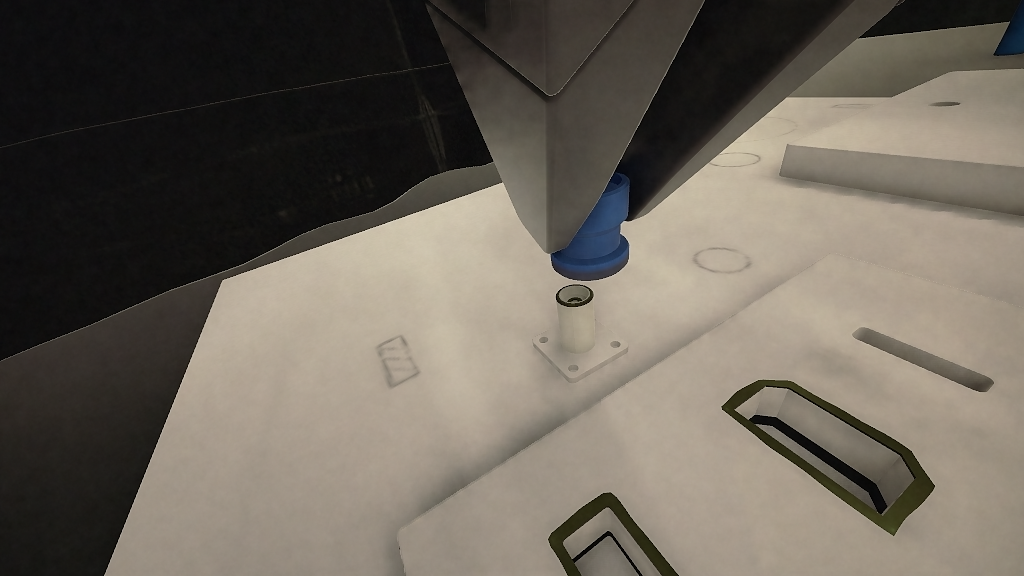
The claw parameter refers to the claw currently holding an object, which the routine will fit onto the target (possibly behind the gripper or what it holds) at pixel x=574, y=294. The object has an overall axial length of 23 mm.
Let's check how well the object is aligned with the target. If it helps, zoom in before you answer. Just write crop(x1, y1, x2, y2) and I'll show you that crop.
crop(510, 190, 710, 390)
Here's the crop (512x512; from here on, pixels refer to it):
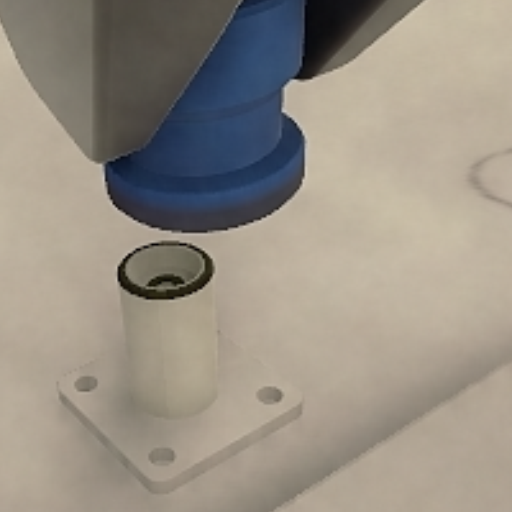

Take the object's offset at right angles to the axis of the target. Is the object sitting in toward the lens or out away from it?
in

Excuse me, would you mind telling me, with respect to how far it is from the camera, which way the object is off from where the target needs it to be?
Too near the camera

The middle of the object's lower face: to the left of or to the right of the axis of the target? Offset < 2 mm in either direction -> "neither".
Right

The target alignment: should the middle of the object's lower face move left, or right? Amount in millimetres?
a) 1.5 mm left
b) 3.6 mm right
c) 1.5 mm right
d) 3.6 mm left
d
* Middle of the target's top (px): (164, 266)
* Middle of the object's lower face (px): (203, 182)
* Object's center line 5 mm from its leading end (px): (200, 122)
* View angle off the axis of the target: 53.8°
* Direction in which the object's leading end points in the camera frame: [0.16, 0.81, 0.57]
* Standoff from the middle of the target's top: 12.2 mm
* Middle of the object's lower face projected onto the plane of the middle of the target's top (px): (210, 308)
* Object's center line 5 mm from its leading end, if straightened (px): (200, 122)
